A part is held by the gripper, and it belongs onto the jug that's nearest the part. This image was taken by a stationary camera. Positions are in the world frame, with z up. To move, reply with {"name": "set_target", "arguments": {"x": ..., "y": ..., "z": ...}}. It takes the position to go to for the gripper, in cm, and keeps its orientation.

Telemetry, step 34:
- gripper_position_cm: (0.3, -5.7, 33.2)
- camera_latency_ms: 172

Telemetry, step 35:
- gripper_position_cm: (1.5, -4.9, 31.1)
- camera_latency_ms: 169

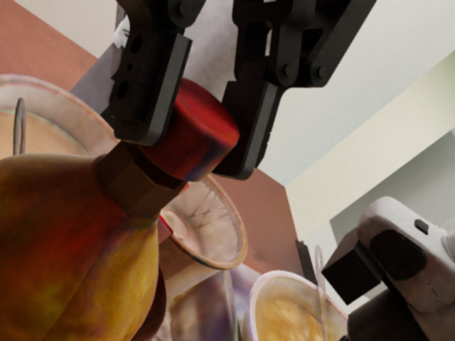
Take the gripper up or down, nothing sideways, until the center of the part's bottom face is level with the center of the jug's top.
{"name": "set_target", "arguments": {"x": 1.5, "y": -4.9, "z": 30.7}}
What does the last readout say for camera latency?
169 ms
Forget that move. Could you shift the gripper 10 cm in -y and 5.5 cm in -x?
{"name": "set_target", "arguments": {"x": -4.0, "y": -14.9, "z": 31.1}}
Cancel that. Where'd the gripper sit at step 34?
(0.3, -5.7, 33.2)
